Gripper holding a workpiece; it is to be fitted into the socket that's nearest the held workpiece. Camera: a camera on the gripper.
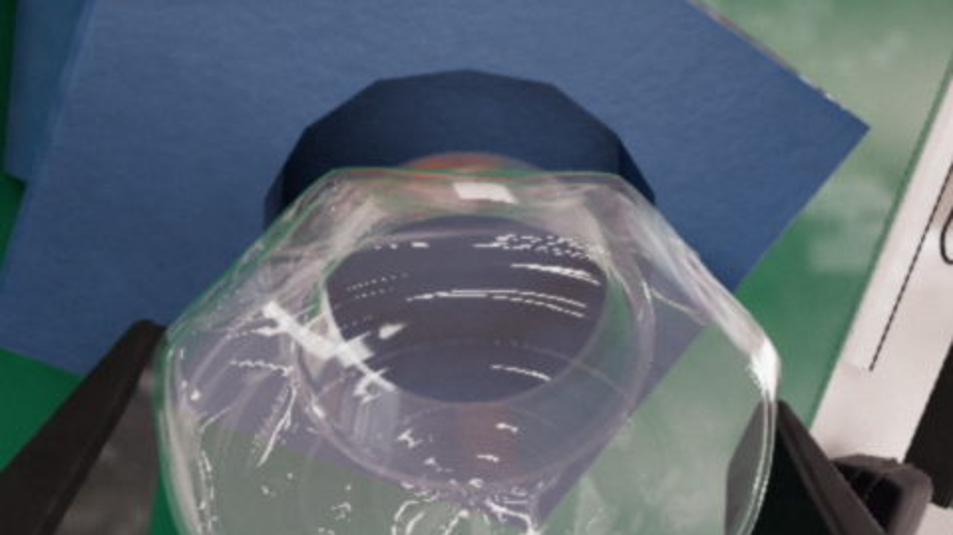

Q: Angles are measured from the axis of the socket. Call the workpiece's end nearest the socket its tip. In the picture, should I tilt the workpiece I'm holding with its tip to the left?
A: Yes
